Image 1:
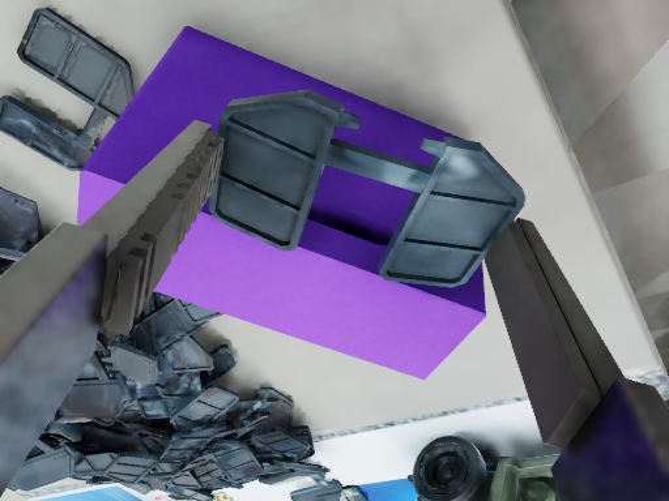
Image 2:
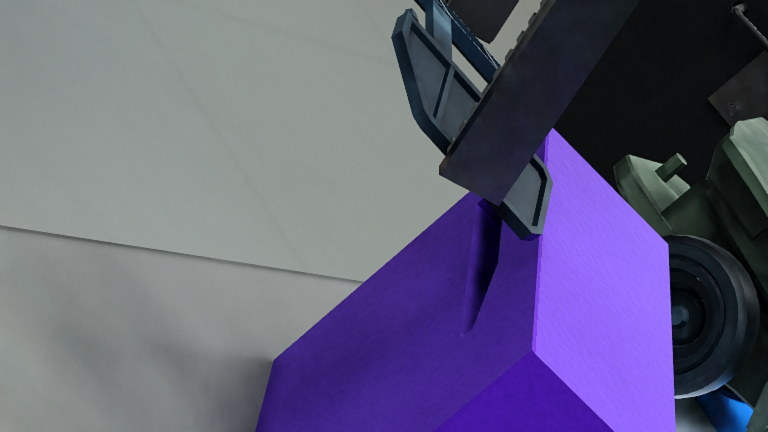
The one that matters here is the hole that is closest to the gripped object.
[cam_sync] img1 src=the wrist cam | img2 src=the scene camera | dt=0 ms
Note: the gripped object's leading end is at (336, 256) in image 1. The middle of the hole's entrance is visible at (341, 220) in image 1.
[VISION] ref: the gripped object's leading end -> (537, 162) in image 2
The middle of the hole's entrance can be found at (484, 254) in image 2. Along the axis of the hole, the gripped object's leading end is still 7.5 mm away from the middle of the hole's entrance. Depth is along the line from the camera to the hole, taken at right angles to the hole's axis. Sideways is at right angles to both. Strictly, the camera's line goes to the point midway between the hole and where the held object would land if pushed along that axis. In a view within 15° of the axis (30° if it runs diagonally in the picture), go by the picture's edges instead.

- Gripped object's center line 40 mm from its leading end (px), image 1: (389, 132)
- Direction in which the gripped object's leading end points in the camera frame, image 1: [-0.25, 0.60, 0.76]
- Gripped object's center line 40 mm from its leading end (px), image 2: (405, 13)
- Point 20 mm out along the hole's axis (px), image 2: (413, 184)
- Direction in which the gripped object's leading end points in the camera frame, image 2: [0.64, 0.69, 0.34]
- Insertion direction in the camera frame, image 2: [0.69, 0.68, 0.23]
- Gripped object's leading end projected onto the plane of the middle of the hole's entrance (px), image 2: (564, 189)
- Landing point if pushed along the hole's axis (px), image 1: (326, 274)

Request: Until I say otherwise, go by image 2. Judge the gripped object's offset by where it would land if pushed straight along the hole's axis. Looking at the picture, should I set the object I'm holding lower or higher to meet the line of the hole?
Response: lower

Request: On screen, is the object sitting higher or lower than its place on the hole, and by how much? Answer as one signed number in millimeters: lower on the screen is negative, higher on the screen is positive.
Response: +20.0 mm

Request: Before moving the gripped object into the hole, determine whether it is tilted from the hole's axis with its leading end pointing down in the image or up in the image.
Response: Down

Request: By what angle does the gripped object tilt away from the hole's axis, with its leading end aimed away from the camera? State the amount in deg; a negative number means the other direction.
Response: 7

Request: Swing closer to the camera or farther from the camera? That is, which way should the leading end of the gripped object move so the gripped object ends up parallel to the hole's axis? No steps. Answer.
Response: Closer

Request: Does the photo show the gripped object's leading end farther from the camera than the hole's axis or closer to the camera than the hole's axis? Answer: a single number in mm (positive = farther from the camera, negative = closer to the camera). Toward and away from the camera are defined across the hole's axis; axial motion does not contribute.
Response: -7.6

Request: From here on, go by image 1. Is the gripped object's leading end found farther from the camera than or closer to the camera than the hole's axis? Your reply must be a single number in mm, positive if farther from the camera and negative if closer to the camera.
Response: -21.1

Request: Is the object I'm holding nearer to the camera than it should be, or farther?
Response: It's nearer than it should be.
